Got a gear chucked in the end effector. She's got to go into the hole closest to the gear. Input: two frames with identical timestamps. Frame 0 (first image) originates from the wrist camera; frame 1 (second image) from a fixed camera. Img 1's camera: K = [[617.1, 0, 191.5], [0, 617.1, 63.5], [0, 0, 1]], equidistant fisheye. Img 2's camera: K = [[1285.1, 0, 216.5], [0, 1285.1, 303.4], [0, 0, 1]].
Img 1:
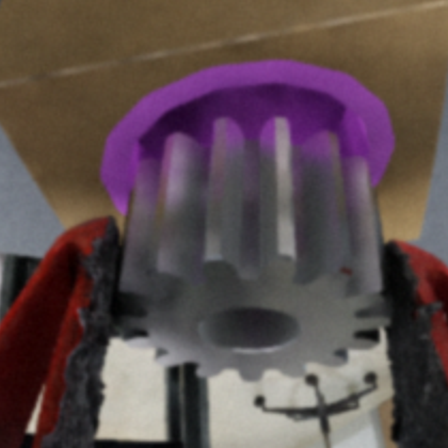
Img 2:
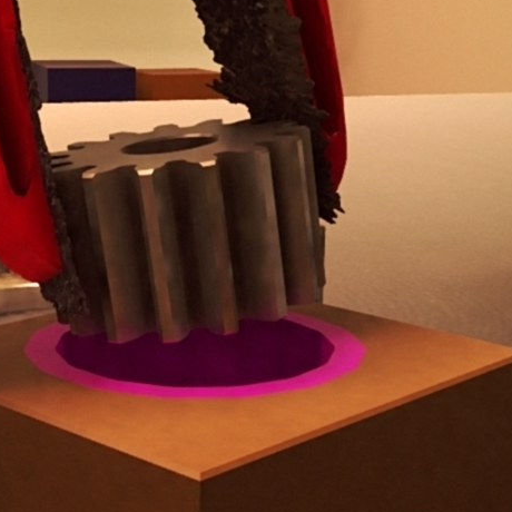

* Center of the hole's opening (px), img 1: [250, 170]
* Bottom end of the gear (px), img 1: [253, 201]
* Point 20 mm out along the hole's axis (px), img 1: [264, 267]
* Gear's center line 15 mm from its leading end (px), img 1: [251, 275]
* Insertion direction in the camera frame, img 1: [-0.06, -0.67, 0.74]
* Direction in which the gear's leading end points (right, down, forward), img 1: [0.08, -0.63, 0.77]
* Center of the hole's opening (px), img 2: [195, 344]
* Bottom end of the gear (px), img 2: [191, 299]
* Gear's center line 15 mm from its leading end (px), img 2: [179, 207]
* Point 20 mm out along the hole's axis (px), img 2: [196, 220]
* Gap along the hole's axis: 7.3 mm
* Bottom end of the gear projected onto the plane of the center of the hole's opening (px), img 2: [191, 344]
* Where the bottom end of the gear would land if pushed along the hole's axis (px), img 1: [248, 169]
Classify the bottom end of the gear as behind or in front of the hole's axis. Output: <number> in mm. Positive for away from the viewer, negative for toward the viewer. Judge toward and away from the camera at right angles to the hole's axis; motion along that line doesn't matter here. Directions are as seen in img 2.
0.2
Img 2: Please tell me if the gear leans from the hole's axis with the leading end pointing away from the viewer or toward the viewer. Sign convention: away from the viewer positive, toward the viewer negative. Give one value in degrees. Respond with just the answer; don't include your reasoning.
2
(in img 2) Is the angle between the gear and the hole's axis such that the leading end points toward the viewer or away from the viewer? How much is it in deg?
2° away
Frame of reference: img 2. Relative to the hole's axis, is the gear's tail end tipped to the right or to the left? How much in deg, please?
8° left
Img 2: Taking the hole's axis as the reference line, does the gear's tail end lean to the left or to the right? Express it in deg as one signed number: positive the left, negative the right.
8
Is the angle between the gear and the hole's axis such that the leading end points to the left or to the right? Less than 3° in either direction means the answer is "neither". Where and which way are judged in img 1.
Right
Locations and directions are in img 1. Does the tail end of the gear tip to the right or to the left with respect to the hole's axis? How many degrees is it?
7° left
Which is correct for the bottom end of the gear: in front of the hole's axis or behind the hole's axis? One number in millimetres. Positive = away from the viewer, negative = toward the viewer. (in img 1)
-0.6
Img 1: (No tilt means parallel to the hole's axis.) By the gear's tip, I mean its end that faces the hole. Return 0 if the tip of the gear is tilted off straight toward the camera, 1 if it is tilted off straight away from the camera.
1
